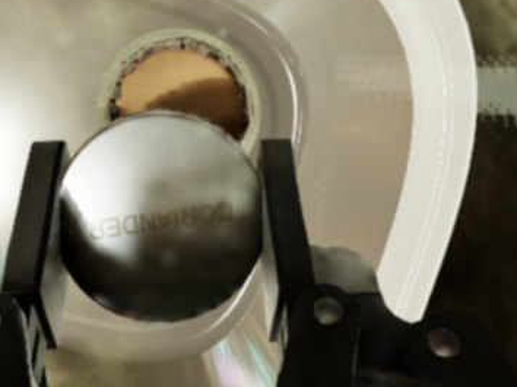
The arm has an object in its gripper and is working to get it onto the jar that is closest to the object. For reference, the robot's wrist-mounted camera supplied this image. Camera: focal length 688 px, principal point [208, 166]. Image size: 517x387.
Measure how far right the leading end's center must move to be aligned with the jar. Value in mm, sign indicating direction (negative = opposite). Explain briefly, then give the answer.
Leading end at [162, 209], jar at [178, 116]
Gap along the axis ≈ 8.2 mm
Pushed straight on, it lands at [163, 201]
Its miss has a component of 15.1 px left
Scale that way ≈ 4.31 px/mm
Offset = 15.1 / 4.31 = 3.5 mm
Answer: 3.5
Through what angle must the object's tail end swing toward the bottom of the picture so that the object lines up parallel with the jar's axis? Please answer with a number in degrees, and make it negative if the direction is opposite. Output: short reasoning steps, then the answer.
Leading end at [162, 209]
10 mm back along its center line: [160, 216]
If it were straight, that would be at [160, 219]
The difference has a component of 3.2 px toward the top of the picture
At about 4.68 px/mm, that's 3.2 / 4.68 = 0.7 mm
Its tail end leans asin(0.7 / 10) = 4° that way, so its leading end points toward the bottom of the picture
Answer: 4
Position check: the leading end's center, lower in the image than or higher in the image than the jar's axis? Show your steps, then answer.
Leading end at [162, 209], jar at [178, 116]
Gap along the axis ≈ 8.2 mm
Pushed straight on, it lands at [163, 201]
Its miss has a component of 84.5 px toward the bottom of the picture
Scale that way ≈ 4.25 px/mm
Offset = 84.5 / 4.25 = 19.9 mm
Answer: lower
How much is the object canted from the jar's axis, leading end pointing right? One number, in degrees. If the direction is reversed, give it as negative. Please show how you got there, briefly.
Leading end at [162, 209]
10 mm back along its center line: [160, 216]
If it were straight, that would be at [160, 219]
The difference has a component of 0.0 px left
At about 4.8 px/mm, that's 0.0 / 4.8 = 0.0 mm
Its tail end leans asin(0.0 / 10) = 0° that way
Answer: 0
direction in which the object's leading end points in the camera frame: [-0.03, -0.09, 1.00]
